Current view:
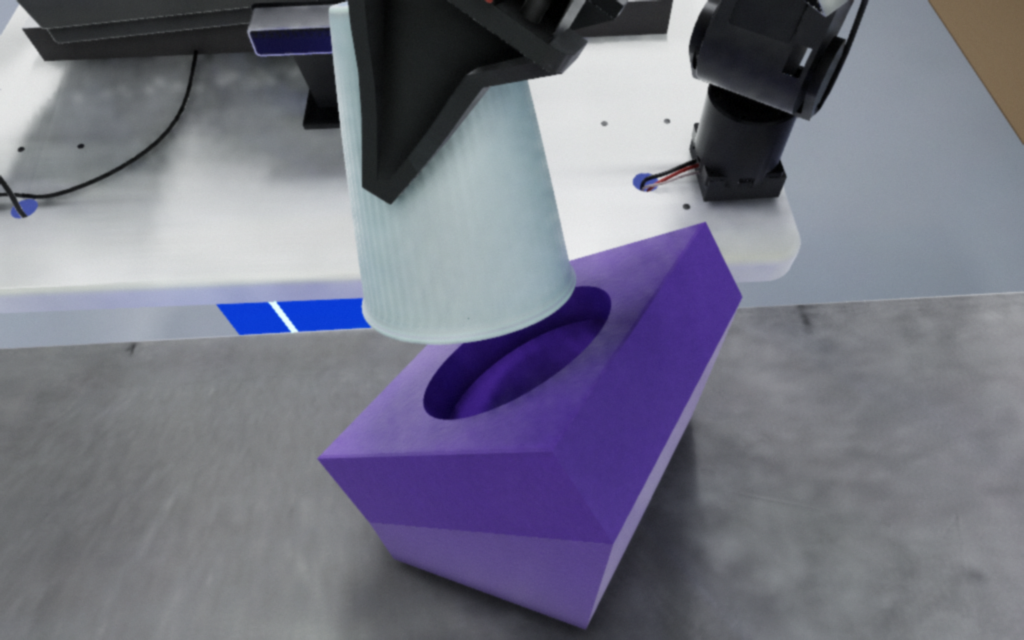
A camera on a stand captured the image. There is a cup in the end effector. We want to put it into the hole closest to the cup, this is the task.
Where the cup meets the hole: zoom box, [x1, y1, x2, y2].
[230, 100, 720, 590]
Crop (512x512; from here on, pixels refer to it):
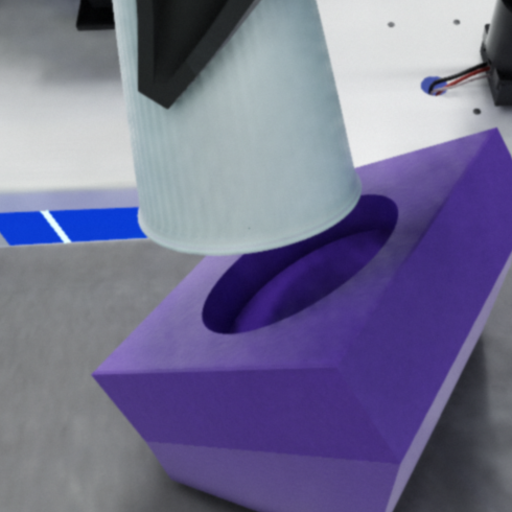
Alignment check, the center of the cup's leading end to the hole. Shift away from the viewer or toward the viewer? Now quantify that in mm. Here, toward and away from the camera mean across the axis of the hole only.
away, 7 mm
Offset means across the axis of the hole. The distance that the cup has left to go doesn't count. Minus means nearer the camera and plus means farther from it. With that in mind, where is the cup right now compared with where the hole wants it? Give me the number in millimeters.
-7 mm
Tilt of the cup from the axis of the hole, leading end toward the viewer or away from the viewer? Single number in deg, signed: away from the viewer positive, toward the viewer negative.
13
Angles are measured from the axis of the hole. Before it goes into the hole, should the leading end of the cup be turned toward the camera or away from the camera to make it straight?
toward
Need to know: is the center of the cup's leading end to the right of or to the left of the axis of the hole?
left
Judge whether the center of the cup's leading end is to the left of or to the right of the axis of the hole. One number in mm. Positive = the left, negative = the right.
3
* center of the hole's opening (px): (297, 258)
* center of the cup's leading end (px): (250, 198)
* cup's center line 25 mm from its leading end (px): (239, 136)
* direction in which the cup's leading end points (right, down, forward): [0.13, 0.87, 0.48]
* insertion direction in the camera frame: [0.51, 0.80, 0.33]
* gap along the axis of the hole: 33 mm
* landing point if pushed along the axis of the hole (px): (295, 267)
